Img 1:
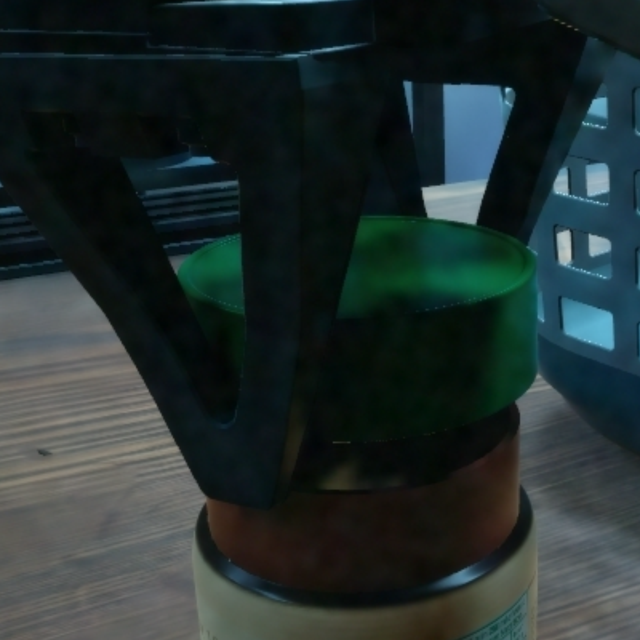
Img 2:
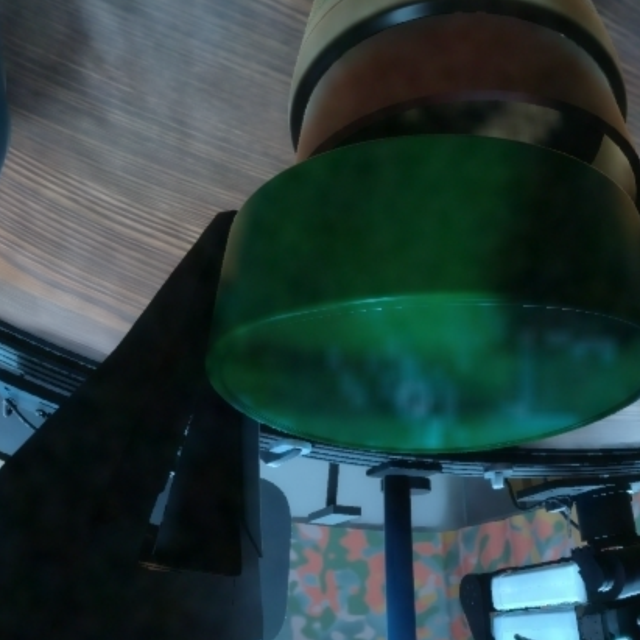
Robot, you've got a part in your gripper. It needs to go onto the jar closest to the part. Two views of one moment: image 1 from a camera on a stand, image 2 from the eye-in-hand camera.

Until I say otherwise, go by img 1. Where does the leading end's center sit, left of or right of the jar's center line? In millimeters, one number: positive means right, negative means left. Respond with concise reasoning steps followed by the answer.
Leading end at (364, 366), jar at (362, 416)
Gap along the axis ≈ 7.4 mm
Pushed straight on, it lands at (365, 401)
Its miss has a component of 3.9 px right
Scale that way ≈ 5.32 px/mm
Offset = 3.9 / 5.32 = 0.7 mm
Final answer: +0.7
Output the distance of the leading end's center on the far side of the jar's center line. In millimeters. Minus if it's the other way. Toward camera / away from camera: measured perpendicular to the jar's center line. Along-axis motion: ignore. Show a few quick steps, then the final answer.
Img 1: leading end at (364, 366), jar at (362, 416)
Img 2: leading end at (437, 279), jar at (468, 229)
Let g be the gap along the axis, d the offset away from img 1's camera, and s the offset to the right in img 1
s ≈ 0.7 mm
In img 1 it looks 9.4 mm out along the axis: 0.9 g + 0.43 d = 9.4
In img 2 it looks -5.8 mm across the axis (right is positive): -0.85 d - 0.53 s = -5.8
Solving: g = 7.4 mm, d = 6.4 mm
Final answer: +6.4
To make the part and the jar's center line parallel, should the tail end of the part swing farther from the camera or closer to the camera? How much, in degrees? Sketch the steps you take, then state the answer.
Leading end at (364, 366)
20 mm back along its center line: (359, 265)
If it were straight, that would be at (359, 265)
The difference has a component of 0.4 px farther from the camera
At about 1.67 px/mm, that's 0.4 / 1.67 = 0.2 mm
Its tail end leans asin(0.2 / 20) = 1° that way, so its leading end points closer to the camera
Final answer: closer, 1 deg
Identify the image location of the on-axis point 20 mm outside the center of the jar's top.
(357, 315)
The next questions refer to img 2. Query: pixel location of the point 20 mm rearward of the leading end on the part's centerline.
(442, 397)
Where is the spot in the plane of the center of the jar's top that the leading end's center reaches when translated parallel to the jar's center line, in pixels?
(435, 242)
